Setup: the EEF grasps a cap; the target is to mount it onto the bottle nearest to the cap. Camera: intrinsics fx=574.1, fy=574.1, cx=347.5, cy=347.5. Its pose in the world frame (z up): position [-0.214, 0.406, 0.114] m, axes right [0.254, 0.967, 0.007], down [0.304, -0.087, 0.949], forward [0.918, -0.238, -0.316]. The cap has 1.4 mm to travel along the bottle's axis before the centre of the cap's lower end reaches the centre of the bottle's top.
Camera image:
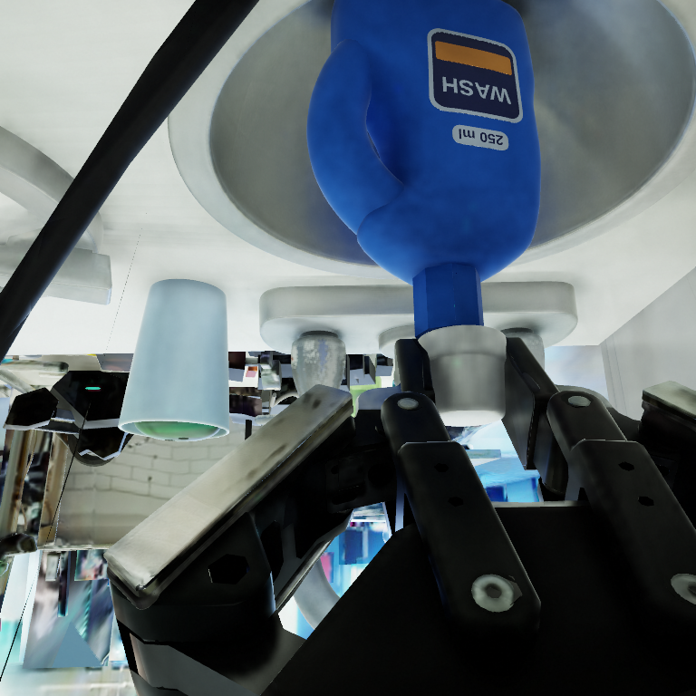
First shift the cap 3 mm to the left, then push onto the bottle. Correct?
Yes. It's already straight, so go ahead.
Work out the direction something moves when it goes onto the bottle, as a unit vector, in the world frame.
[0.00, 0.00, -1.00]
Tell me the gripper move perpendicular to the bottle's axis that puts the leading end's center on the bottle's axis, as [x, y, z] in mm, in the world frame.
[-0.4, -3.0, 0.0]
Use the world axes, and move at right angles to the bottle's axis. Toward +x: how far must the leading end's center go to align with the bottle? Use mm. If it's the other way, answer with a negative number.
0
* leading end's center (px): [460, 341]
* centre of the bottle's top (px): [449, 337]
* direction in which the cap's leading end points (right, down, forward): [0.00, -0.94, 0.34]
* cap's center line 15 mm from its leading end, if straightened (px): [464, 391]
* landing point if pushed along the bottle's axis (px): [460, 336]
